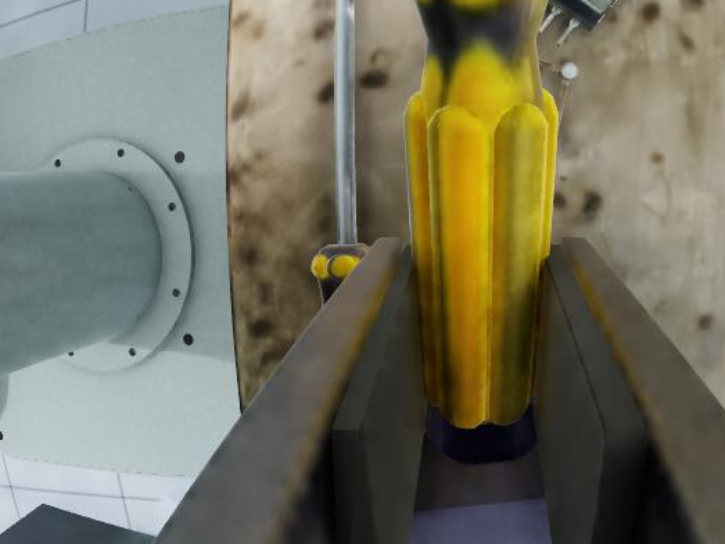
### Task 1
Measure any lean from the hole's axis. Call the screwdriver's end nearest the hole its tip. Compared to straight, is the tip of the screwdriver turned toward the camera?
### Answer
No

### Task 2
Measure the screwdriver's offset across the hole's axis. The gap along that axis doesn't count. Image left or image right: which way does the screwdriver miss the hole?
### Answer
Image left

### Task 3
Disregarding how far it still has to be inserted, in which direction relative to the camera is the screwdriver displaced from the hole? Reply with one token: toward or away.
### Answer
away

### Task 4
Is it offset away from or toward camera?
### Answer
Away
